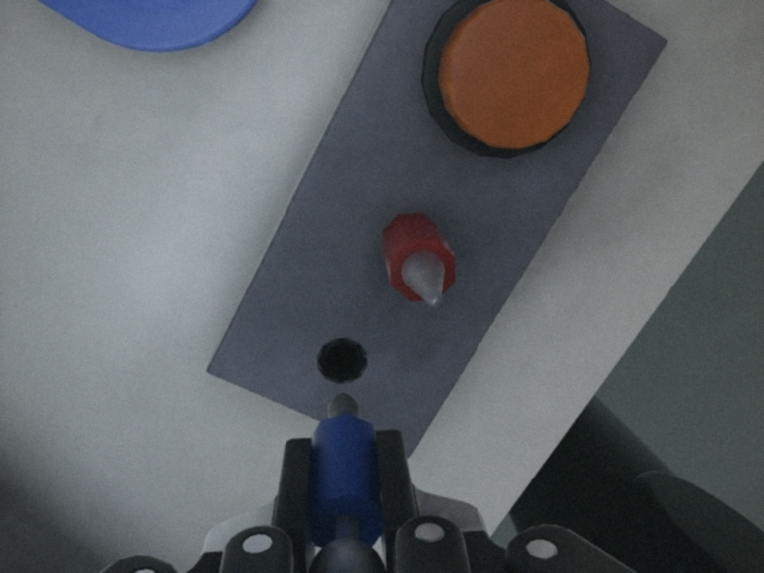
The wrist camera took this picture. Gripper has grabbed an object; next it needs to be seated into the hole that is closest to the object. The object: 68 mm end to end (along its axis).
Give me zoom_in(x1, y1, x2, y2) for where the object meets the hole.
zoom_in(240, 320, 420, 500)
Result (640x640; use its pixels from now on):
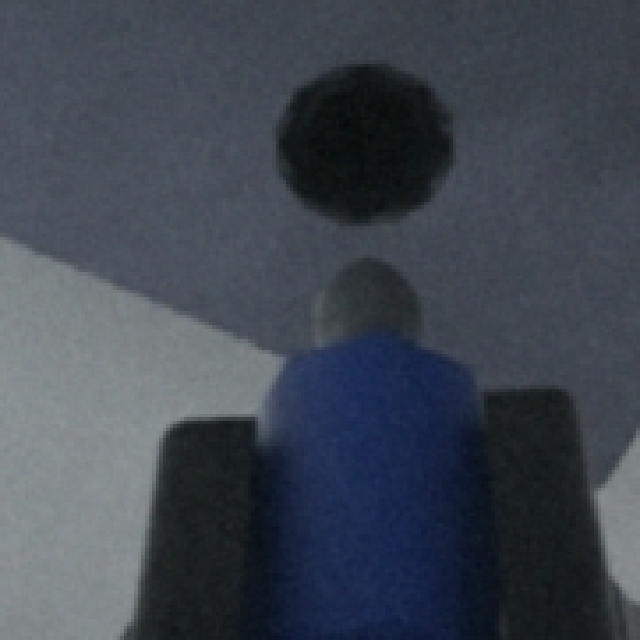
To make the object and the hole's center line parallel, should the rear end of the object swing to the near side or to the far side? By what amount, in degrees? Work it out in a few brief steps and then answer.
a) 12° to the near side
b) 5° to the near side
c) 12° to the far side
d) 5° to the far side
If it were straight, the object would be seen about 29° from end-on
It's seen about 34° from end-on
Its rear end leans 34 - 29 = 5° to the far side, so its leading end points to the near side
So: b
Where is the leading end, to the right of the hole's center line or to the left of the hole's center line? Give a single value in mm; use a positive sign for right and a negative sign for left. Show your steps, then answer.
Leading end at (368, 283), hole at (365, 145)
Gap along the axis ≈ 23.7 mm
Pushed straight in, it lands at (364, 146)
Its miss has a component of 0.6 px left
Scale that way ≈ 11.84 px/mm
Offset = 0.6 / 11.84 = 0.1 mm
So: -0.1
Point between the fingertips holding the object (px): (376, 526)
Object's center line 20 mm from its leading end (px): (371, 450)
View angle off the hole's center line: 26°
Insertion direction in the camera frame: [-0.07, -0.33, 0.94]
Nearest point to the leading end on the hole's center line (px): (368, 281)
